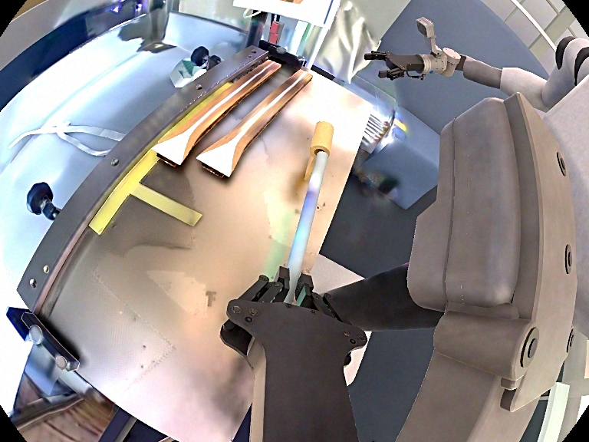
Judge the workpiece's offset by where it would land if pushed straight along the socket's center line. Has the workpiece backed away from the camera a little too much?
No
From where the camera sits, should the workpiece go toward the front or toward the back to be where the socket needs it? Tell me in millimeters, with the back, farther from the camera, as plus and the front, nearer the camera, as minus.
+9.0 mm
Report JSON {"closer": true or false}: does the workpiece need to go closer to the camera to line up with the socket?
{"closer": false}
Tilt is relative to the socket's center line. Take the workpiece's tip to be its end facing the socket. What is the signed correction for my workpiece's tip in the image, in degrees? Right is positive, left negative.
-2°
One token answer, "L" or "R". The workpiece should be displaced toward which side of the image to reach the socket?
L
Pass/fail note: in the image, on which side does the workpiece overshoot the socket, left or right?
Right
